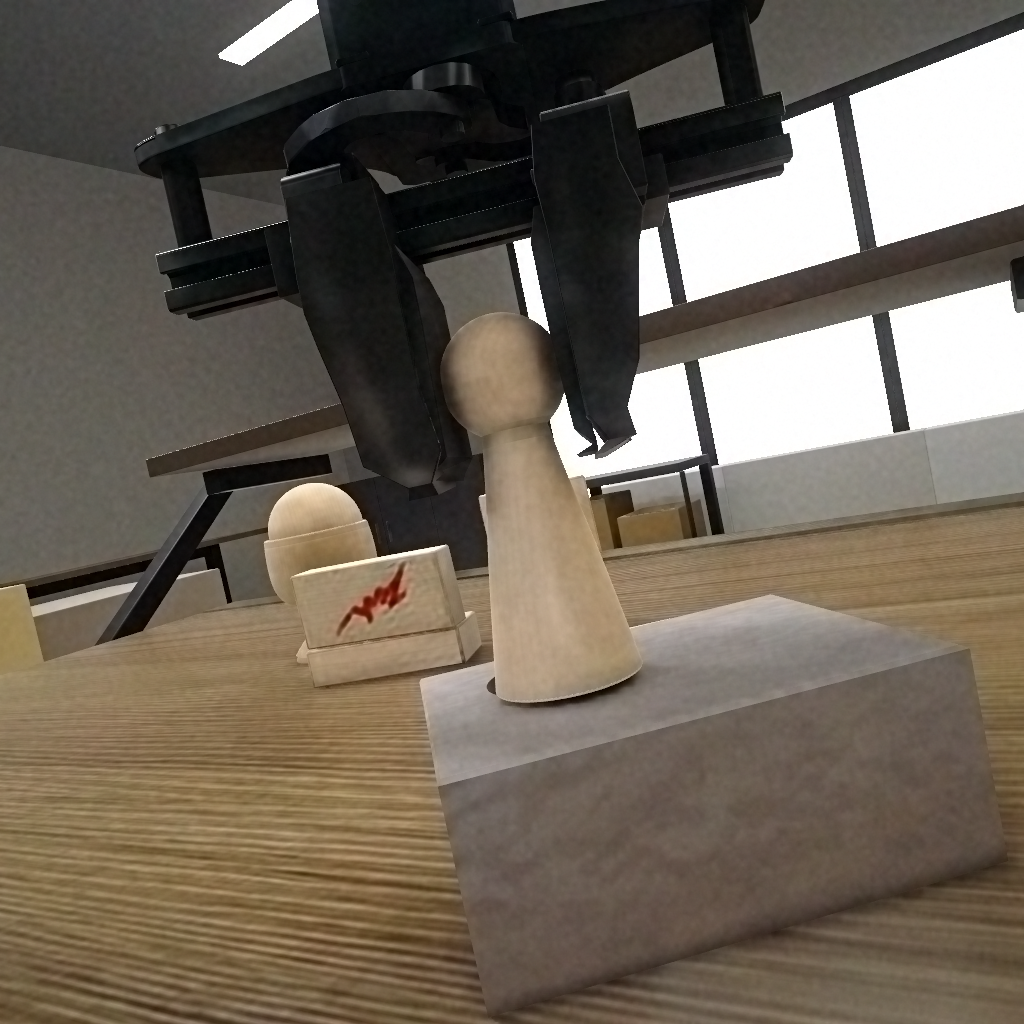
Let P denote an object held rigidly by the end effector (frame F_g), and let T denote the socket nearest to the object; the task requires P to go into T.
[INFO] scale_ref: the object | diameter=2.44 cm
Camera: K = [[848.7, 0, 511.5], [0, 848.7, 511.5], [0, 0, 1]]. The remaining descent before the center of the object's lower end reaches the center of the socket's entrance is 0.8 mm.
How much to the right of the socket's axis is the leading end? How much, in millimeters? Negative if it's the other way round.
1
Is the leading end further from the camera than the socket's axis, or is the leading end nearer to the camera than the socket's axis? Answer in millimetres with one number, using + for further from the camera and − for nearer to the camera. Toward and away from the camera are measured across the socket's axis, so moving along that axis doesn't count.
-9
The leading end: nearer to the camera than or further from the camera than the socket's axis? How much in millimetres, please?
Nearer, 9 mm
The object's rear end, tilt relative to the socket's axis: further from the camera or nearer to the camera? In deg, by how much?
Further, 1°
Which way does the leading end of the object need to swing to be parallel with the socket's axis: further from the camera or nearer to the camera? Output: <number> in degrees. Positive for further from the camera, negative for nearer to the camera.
1
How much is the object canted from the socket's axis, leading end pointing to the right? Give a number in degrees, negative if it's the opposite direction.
1
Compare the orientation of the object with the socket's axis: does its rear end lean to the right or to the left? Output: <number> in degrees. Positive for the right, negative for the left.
-1
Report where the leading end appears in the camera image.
(569, 678)
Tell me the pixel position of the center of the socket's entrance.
(560, 671)
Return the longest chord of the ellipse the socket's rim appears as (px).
152 px
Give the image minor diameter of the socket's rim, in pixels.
38 px
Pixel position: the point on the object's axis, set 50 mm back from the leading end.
(503, 377)
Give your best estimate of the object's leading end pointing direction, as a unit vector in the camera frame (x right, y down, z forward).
[0.22, 0.98, 0.04]
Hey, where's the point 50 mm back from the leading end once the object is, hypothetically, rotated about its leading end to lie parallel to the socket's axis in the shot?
(506, 376)
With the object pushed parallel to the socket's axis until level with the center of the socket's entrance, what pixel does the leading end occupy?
(570, 682)
